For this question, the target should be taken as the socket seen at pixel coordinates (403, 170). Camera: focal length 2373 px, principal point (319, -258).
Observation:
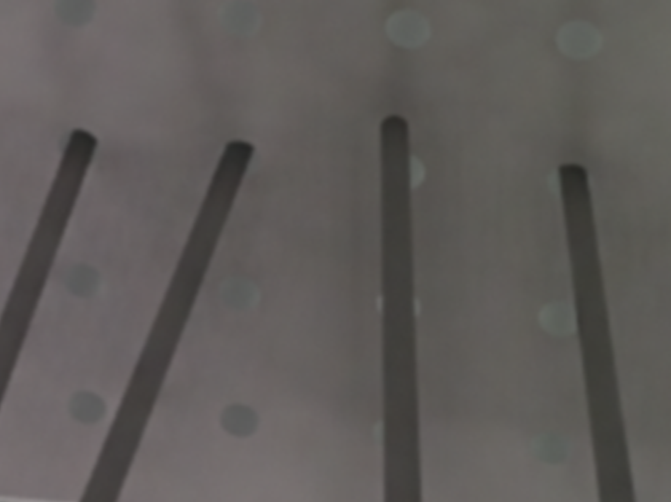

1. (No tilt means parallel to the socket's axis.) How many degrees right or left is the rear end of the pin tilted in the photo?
6° right.
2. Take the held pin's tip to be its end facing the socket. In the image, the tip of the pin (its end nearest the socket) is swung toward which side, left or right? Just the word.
left
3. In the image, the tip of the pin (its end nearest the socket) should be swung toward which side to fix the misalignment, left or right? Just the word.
right
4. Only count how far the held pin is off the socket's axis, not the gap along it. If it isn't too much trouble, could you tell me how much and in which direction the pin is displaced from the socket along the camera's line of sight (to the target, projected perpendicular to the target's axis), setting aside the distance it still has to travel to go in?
4 mm toward the camera
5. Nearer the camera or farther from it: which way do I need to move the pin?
Farther from it.
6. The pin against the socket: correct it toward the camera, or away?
away
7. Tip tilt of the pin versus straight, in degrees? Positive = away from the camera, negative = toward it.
+6°
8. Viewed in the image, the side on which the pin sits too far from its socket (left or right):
Left
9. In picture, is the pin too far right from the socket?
No
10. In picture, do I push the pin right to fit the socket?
Yes
